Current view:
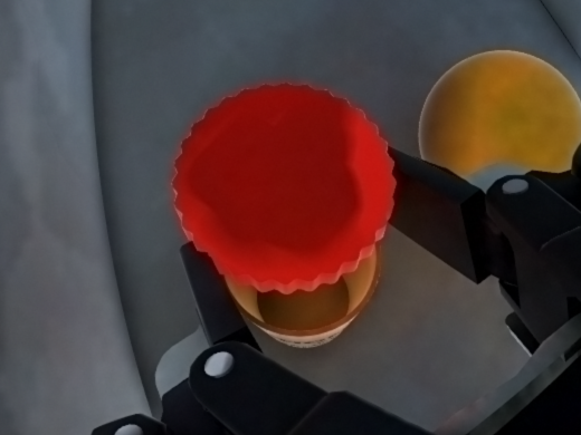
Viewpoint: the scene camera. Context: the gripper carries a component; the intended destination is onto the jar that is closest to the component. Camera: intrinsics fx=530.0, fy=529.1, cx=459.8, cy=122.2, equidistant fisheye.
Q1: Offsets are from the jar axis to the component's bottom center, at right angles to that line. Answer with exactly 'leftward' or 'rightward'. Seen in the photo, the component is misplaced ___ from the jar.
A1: leftward
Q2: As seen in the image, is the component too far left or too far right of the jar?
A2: Too far left
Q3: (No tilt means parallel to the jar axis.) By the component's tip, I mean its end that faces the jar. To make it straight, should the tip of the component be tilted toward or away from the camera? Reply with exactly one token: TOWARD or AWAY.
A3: AWAY
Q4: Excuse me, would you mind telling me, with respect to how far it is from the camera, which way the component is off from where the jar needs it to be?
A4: Too far from the camera
